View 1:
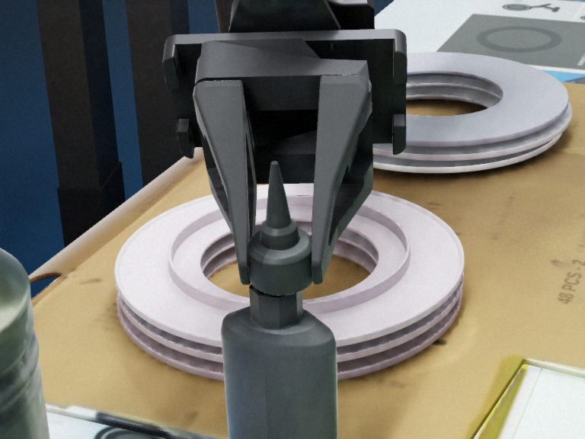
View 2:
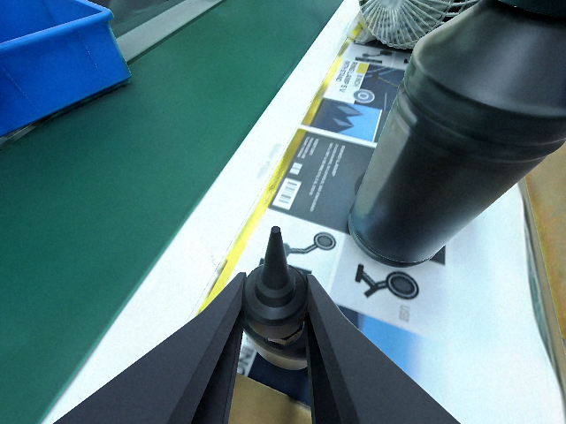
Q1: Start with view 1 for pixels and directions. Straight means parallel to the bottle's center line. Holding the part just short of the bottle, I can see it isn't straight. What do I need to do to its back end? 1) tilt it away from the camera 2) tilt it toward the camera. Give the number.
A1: 1
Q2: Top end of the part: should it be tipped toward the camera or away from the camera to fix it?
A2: away
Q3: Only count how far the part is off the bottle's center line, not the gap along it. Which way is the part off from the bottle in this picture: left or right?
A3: right
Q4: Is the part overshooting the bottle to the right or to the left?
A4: right
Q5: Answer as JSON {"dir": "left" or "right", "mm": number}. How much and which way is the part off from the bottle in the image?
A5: {"dir": "right", "mm": 2.8}
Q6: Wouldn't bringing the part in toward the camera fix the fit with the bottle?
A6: No
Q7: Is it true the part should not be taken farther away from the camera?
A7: No
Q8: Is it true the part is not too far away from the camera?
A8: Yes
